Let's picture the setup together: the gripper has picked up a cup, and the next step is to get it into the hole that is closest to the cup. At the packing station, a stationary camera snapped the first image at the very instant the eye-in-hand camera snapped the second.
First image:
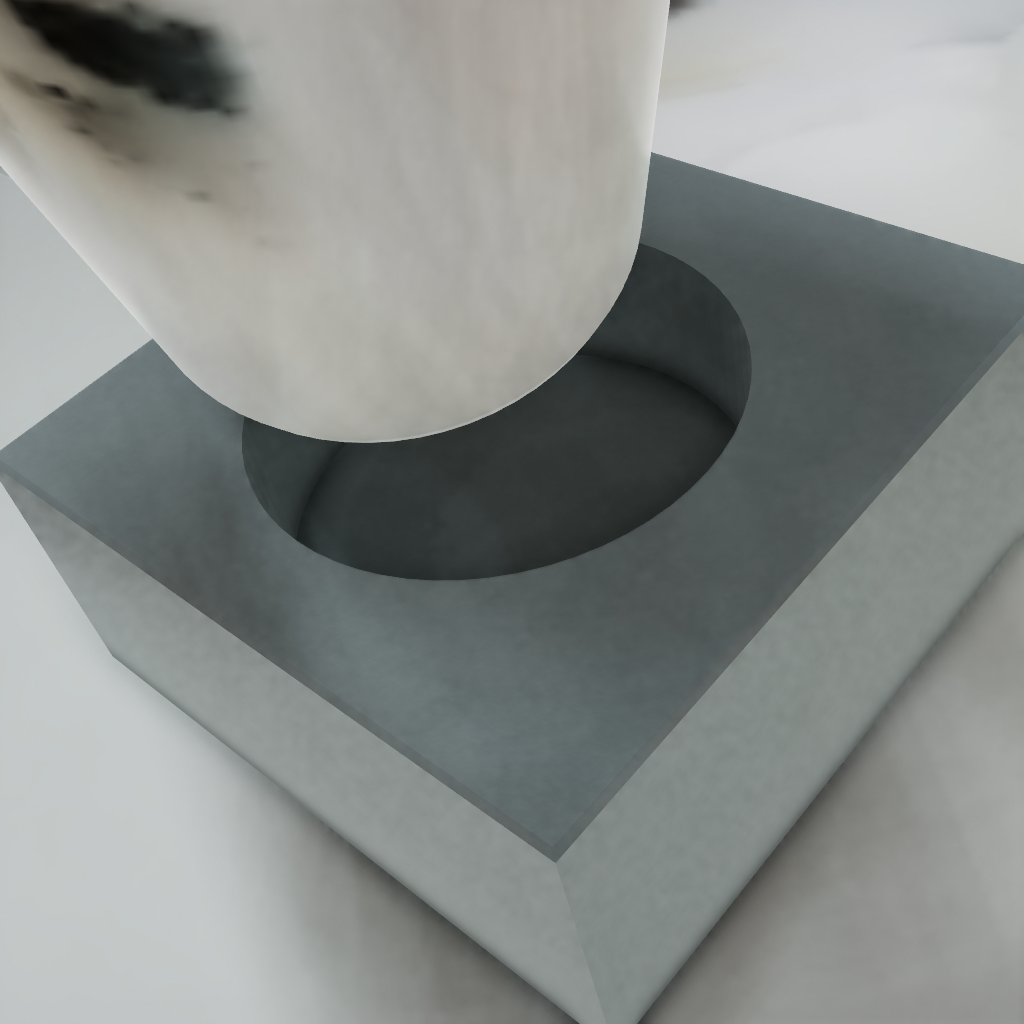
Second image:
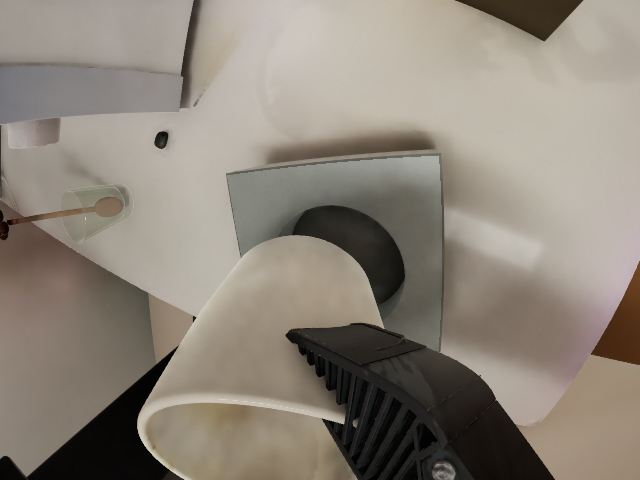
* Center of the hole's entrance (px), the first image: (490, 383)
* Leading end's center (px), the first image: (393, 240)
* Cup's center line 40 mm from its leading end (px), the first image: (323, 13)
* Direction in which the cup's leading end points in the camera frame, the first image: [0.11, 0.45, 0.89]
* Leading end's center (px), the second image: (300, 294)
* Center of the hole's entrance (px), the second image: (334, 273)
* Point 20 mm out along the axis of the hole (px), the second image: (323, 290)
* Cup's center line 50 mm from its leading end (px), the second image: (287, 373)
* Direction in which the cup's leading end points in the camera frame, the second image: [0.05, -0.46, 0.89]
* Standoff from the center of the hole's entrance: 22 mm
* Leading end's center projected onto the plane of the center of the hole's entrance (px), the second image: (315, 275)
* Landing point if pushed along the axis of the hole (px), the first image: (429, 364)
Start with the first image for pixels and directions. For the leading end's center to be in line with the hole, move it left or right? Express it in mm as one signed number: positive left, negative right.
-8
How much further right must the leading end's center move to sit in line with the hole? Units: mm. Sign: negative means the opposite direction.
8
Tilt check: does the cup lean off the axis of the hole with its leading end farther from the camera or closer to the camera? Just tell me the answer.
Farther
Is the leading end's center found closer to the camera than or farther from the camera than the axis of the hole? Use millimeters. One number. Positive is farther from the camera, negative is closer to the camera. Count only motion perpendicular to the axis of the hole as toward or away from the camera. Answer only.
8
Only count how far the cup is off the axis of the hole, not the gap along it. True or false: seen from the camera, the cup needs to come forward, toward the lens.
True
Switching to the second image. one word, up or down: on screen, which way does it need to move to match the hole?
up
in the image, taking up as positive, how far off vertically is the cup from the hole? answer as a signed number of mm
-3 mm
